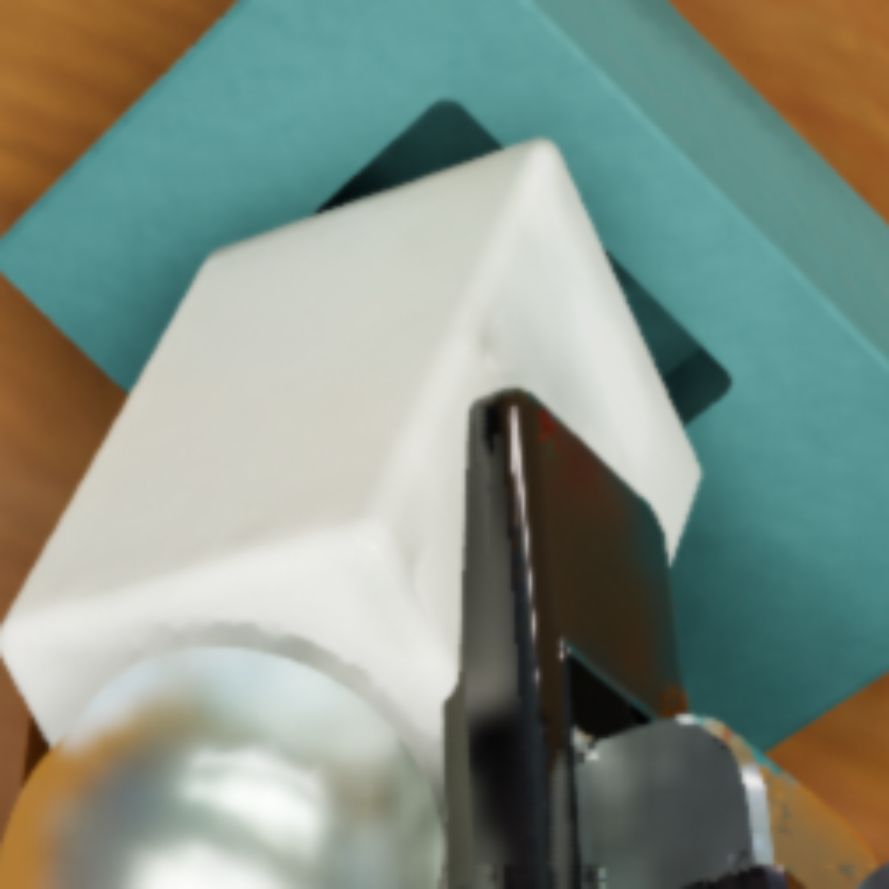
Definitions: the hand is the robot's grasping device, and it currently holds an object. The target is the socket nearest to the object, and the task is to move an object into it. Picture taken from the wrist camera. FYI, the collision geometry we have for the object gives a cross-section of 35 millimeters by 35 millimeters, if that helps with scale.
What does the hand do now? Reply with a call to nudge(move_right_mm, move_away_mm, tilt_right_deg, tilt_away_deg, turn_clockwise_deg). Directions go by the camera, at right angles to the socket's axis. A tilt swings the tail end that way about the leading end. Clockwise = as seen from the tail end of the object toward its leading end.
nudge(-0.2, 0.1, 1, 1, -21)

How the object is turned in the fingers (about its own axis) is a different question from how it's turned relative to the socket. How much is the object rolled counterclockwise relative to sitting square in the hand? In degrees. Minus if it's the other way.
-7
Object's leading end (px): (452, 361)
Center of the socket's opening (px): (451, 358)
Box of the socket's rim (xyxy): [179, 91, 739, 602]
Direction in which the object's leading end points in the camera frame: [0.23, -0.31, 0.92]

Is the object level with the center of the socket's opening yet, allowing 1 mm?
Yes
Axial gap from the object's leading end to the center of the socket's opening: 0.6 mm
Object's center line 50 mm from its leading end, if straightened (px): (306, 713)
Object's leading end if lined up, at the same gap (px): (449, 361)
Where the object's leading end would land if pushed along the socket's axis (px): (453, 358)
